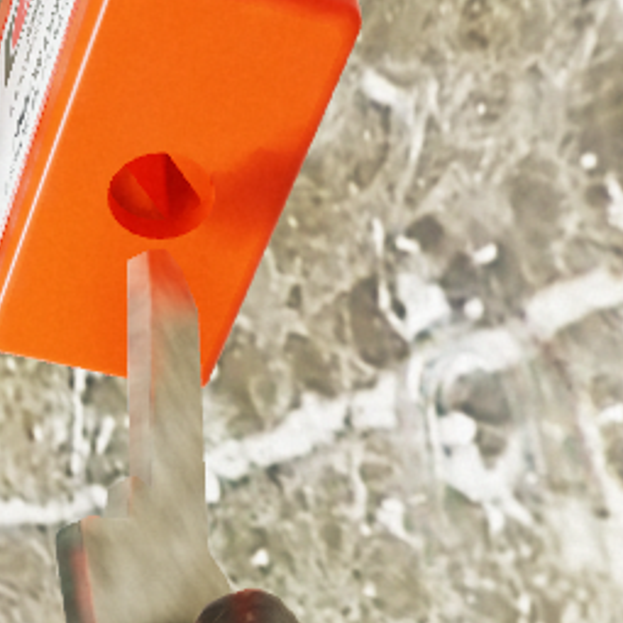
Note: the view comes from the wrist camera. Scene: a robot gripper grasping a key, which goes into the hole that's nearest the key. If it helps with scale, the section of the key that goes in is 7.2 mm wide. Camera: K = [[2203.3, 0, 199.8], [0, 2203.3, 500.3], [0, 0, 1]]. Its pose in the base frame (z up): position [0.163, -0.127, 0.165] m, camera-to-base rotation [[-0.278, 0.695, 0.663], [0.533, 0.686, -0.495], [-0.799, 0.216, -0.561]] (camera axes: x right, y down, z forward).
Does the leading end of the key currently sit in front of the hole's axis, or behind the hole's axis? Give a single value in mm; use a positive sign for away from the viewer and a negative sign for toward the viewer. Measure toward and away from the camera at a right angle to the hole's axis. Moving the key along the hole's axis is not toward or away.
2.9

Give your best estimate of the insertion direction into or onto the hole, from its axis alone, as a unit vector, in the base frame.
[0.00, -0.86, -0.51]

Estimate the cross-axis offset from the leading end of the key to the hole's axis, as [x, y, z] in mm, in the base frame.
[-2.8, -0.4, 0.6]

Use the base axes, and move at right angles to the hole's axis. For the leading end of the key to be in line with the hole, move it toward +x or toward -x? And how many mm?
-x, 2.8 mm

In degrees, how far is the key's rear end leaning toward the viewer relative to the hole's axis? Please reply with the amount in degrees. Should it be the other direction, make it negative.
0.4

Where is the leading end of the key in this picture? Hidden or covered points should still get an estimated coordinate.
(162, 263)

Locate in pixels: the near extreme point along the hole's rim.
(158, 151)

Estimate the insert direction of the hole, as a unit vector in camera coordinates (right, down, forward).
[-0.05, -0.70, 0.71]

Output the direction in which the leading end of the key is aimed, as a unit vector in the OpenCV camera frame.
[-0.03, -0.70, 0.72]

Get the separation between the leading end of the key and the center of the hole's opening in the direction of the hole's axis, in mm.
4.8 mm

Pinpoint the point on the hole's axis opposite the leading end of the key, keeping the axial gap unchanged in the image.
(163, 234)

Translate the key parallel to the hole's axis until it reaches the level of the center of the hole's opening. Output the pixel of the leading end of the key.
(160, 226)
